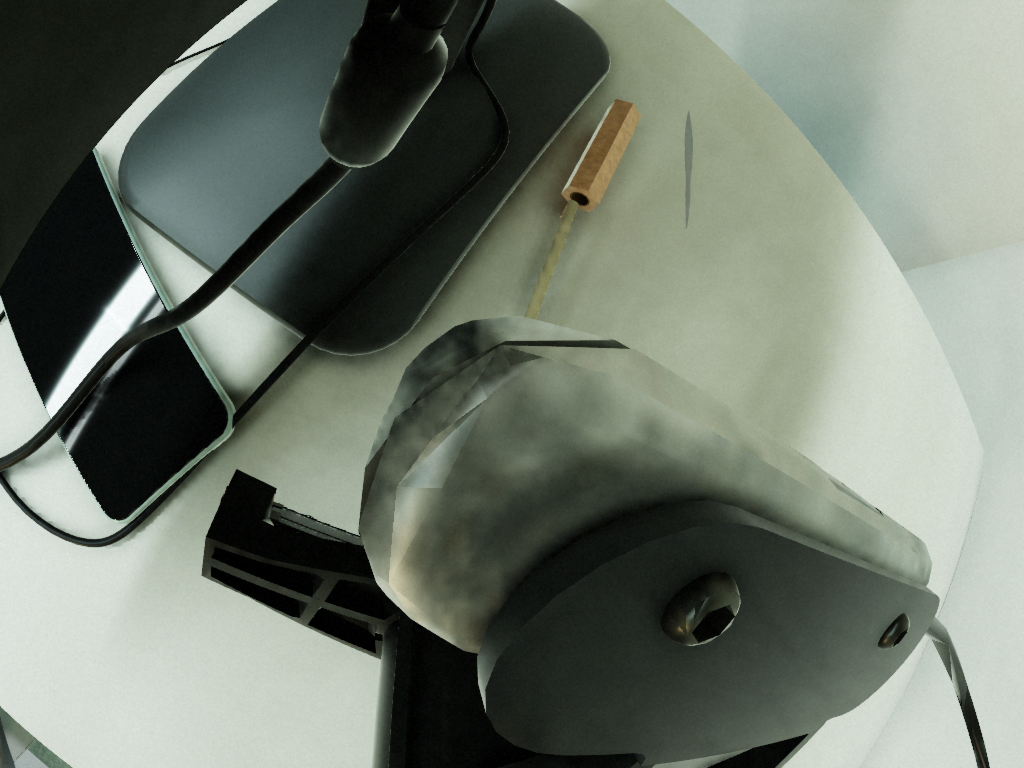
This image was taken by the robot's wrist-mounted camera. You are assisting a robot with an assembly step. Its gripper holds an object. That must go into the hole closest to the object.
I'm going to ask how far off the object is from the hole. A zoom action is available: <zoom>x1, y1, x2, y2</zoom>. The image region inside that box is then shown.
<zoom>520, 190, 620, 290</zoom>
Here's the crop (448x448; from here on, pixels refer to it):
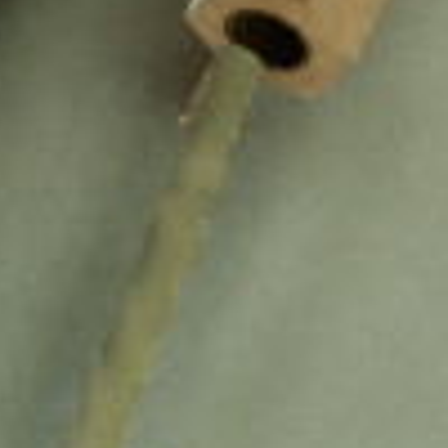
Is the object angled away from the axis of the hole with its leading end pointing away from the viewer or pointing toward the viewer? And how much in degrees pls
toward, 5°
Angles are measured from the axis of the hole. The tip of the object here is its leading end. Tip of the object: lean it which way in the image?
Right
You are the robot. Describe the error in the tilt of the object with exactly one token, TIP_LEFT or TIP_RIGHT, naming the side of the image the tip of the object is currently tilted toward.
TIP_LEFT
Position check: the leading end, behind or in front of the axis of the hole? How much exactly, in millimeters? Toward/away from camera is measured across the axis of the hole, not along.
behind, 0.8 mm
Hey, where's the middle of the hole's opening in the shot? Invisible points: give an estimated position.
(267, 40)
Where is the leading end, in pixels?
(240, 58)
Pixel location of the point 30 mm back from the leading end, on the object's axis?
(136, 331)
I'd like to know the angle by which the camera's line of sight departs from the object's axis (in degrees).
60°
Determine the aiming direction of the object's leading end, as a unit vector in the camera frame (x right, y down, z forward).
[0.35, -0.93, 0.11]
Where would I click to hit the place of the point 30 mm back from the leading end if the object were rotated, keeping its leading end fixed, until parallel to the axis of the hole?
(111, 308)
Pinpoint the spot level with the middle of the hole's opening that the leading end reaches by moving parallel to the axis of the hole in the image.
(250, 37)
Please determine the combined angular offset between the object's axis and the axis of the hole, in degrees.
7°
